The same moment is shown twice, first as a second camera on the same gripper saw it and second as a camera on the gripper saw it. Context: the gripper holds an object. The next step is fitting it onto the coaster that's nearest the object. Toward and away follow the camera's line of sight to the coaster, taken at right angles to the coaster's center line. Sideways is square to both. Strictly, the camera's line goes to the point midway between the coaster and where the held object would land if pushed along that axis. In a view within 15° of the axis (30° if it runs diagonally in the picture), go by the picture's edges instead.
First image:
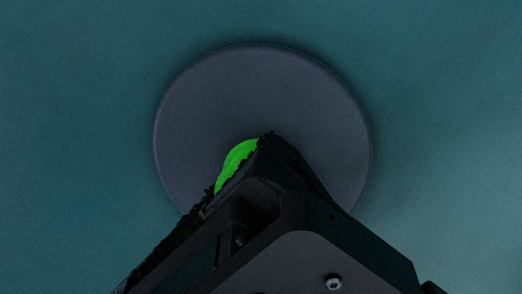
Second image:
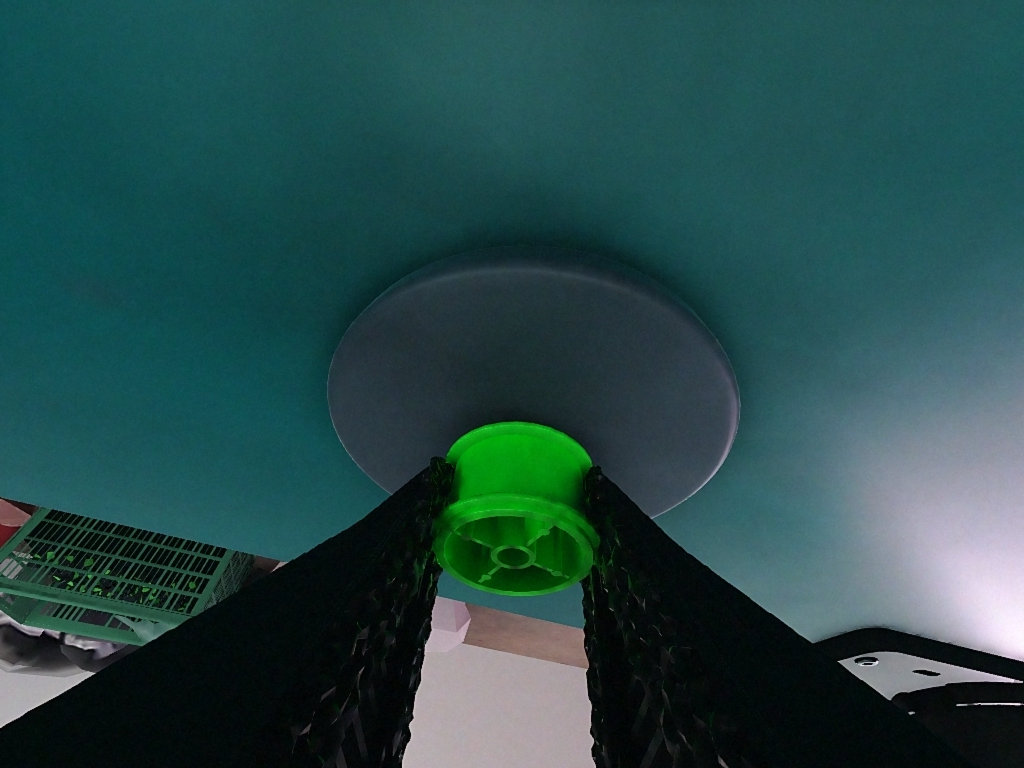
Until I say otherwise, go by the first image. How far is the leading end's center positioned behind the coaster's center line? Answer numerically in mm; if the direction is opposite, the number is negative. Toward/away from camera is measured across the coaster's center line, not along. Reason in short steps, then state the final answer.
The first image: leading end at [262, 172], coaster at [256, 159]
The second image: leading end at [518, 470], coaster at [525, 451]
Let g be the gap along the axis, d the offset away from the first image's camera, and s the offset to the right in the first image
s ≈ 4.7 mm
In the first image it looks 4.1 mm out along the axis: 0.44 g + 0.9 d - 0.02 s = 4.1
In the second image it looks 4.4 mm out along the axis: 0.79 g - 0.2 d - 0.57 s = 4.4
Solving: g = 9.0 mm, d = 0.2 mm
=> 0.2
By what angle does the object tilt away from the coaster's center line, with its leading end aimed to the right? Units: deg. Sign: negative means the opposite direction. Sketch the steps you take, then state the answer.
Leading end at [262, 172]
10 mm back along its center line: [259, 184]
If it were straight, that would be at [258, 182]
The difference has a component of 2.0 px to the right
At about 2.39 px/mm, that's 2.0 / 2.39 = 0.8 mm
Its rear end leans asin(0.8 / 10) = 5° that way, so its leading end points to the left
=> -5
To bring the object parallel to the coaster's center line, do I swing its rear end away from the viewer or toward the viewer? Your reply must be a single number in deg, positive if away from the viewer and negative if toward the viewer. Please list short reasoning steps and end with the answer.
Leading end at [262, 172]
10 mm back along its center line: [259, 184]
If it were straight, that would be at [258, 182]
The difference has a component of 0.9 px away from the viewer
At about 2.11 px/mm, that's 0.9 / 2.11 = 0.4 mm
Its rear end leans asin(0.4 / 10) = 2° that way, so its leading end points toward the viewer
=> -2
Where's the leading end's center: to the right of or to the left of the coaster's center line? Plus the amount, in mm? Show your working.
Leading end at [262, 172], coaster at [256, 159]
Gap along the axis ≈ 9.0 mm
Pushed straight on, it lands at [266, 164]
Its miss has a component of 10.3 px to the right
Scale that way ≈ 2.2 px/mm
Offset = 10.3 / 2.2 = 4.7 mm
=> 4.7 mm right
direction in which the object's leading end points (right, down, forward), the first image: [0.12, -0.44, 0.89]
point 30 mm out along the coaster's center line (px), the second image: [517, 569]
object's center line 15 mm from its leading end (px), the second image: [515, 527]
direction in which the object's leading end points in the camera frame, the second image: [0.06, -0.62, 0.78]
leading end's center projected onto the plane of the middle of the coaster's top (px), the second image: [521, 440]
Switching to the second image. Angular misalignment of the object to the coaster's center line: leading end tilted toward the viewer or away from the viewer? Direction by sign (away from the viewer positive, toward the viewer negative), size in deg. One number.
5
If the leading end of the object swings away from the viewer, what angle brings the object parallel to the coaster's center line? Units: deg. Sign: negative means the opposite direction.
-5
